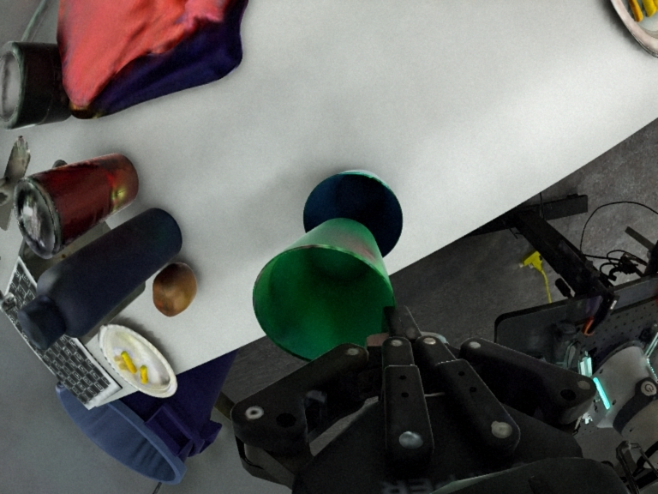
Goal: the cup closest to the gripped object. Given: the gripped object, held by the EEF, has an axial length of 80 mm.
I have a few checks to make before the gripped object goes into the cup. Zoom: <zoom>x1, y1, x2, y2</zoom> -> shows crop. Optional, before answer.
<zoom>210, 100, 460, 350</zoom>
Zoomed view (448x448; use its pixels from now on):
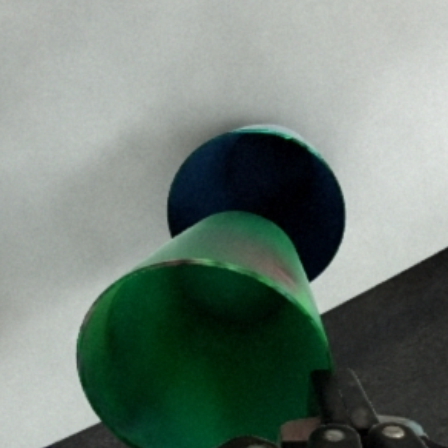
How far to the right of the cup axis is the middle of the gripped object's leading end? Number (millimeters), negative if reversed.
-1.5
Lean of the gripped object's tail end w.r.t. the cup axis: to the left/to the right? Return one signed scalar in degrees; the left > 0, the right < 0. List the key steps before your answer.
Leading end at (237, 269)
50 mm back along its center line: (219, 331)
If it were straight, that would be at (219, 333)
The difference has a component of 0.9 px to the left
At about 2.92 px/mm, that's 0.9 / 2.92 = 0.3 mm
Its tail end leans asin(0.3 / 50) = 0° that way
Answer: 0
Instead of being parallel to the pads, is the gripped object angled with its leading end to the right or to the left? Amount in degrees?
Right, 8°
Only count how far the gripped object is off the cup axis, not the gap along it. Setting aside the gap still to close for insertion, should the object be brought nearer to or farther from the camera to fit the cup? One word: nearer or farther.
nearer
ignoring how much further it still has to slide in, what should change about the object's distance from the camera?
make it closer
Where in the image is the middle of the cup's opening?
(255, 218)
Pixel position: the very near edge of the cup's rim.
(277, 135)
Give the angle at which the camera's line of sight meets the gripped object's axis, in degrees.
26°
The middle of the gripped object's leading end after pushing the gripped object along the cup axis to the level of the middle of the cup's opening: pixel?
(243, 250)
